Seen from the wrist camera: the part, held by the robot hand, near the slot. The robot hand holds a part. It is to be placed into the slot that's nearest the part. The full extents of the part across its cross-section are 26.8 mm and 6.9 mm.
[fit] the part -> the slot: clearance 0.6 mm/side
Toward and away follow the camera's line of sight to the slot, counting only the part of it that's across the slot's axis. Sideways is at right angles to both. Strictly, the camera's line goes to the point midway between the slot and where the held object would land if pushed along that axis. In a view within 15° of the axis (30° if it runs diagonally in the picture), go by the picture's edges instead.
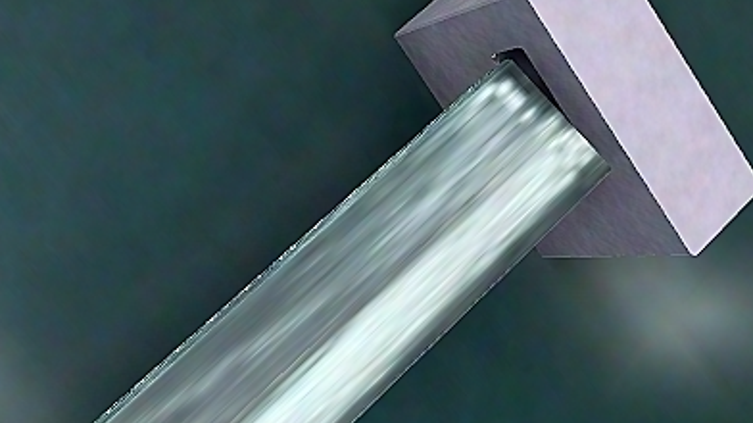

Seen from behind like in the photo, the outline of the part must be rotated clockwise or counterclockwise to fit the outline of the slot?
clockwise
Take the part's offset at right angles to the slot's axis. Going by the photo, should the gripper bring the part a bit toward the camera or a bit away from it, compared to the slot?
A bit away from the camera, 3 mm.
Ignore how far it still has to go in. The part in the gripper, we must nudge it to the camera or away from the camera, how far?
Away from the camera, 3 mm.
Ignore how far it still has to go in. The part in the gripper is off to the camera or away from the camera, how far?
To the camera, 3 mm.
